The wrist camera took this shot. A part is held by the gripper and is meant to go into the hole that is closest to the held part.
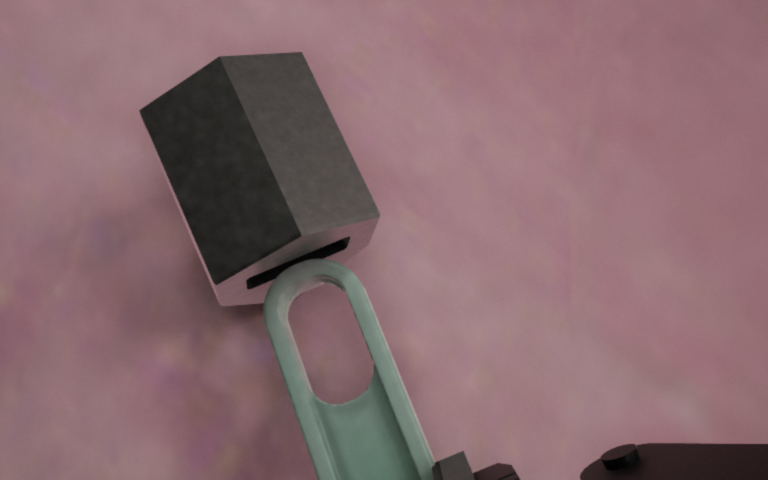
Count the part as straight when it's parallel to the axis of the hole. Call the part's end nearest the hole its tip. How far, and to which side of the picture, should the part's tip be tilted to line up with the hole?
4° to the left
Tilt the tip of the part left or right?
Left
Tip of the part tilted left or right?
Right
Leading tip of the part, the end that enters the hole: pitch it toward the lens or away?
Toward the lens
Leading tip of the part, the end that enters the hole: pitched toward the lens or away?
Away
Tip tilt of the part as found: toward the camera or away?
As found, the tip is tilted 4° away from the camera.
